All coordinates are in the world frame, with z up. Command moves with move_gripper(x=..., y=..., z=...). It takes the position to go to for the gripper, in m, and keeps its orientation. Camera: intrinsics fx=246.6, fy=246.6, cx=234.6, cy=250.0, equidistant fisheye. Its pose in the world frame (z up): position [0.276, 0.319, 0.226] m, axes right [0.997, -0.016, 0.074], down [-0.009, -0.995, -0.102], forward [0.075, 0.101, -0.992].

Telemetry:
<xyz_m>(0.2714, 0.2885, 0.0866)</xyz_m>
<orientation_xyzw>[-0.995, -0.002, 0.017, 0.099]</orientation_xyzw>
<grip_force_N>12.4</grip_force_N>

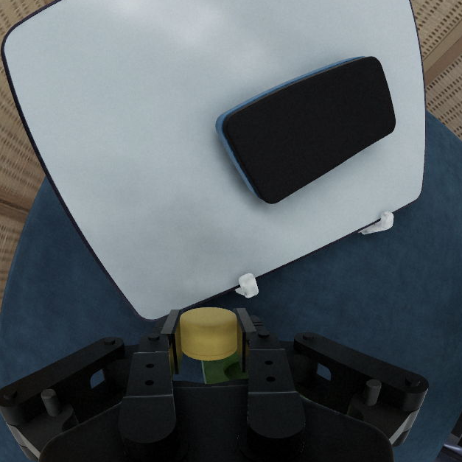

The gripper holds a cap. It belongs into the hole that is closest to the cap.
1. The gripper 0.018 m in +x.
move_gripper(x=0.2894, y=0.2885, z=0.0866)

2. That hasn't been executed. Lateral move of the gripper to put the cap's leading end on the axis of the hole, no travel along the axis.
move_gripper(x=0.2955, y=0.2918, z=0.0796)
